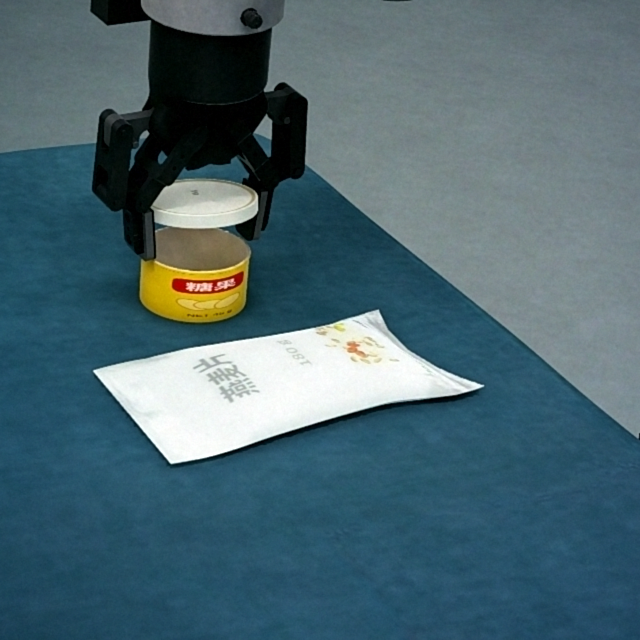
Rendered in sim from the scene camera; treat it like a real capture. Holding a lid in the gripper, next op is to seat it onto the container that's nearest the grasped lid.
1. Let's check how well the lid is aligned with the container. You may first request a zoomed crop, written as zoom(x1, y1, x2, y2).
zoom(110, 120, 300, 310)
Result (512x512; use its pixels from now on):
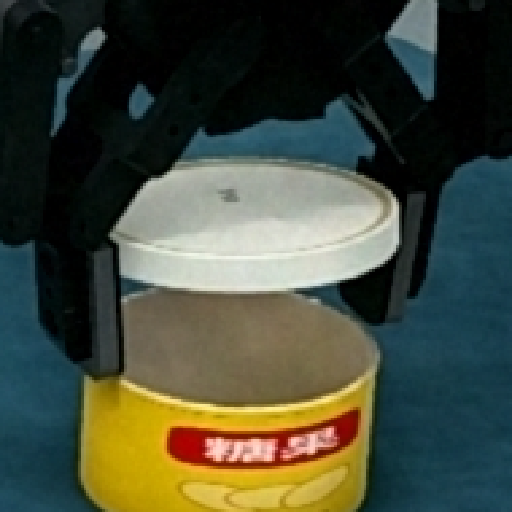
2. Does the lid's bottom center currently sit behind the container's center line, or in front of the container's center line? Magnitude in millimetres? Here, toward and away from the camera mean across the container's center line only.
in front, 0.6 mm
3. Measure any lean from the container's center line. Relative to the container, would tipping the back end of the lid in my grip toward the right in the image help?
Yes
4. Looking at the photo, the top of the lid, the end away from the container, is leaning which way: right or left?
left
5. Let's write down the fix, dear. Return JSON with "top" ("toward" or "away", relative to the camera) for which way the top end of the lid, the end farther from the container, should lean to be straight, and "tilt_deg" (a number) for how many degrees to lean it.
{"top": "toward", "tilt_deg": 6}
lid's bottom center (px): (241,241)
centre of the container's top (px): (231,344)
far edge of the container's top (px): (235,281)
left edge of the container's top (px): (82,334)
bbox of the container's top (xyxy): [83, 281, 379, 410]
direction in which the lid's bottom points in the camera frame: [-0.01, 0.93, 0.37]
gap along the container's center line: 27.9 mm
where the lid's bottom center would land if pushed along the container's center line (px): (234,345)
